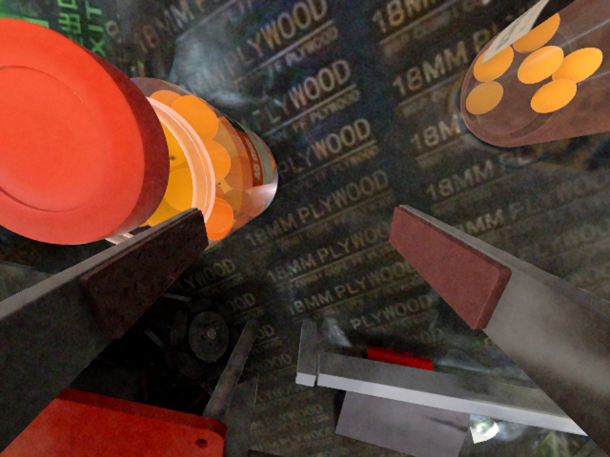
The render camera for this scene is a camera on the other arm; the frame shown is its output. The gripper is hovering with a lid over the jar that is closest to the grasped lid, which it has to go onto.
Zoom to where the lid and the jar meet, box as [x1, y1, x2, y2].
[0, 0, 380, 380]
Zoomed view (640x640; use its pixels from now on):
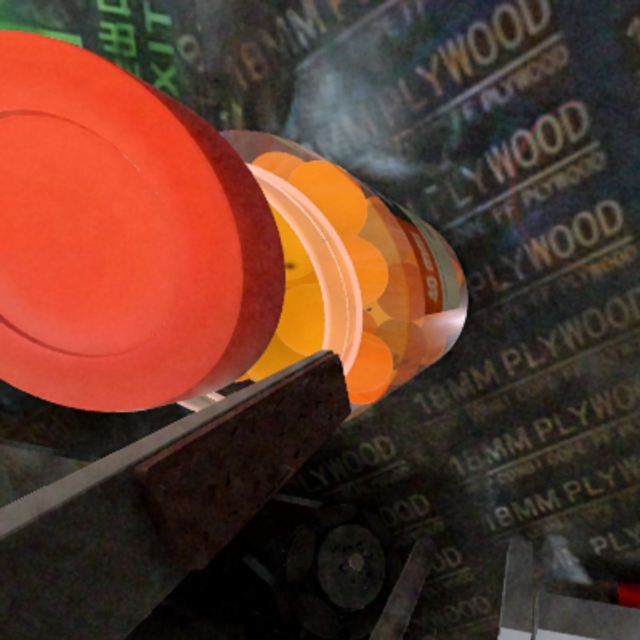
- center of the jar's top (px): (206, 300)
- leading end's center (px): (130, 254)
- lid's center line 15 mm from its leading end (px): (83, 246)
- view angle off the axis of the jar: 47 deg
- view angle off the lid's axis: 48 deg
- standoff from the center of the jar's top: 15.0 mm
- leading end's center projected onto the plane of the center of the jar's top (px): (169, 257)
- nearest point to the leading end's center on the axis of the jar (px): (172, 301)
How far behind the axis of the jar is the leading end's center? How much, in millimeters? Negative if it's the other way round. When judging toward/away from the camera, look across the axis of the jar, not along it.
+13.5
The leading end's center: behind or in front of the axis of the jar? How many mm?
13.5 mm behind
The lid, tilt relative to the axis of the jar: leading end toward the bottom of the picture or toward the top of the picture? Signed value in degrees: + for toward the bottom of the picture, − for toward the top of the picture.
+3
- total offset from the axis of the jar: 23.0 mm
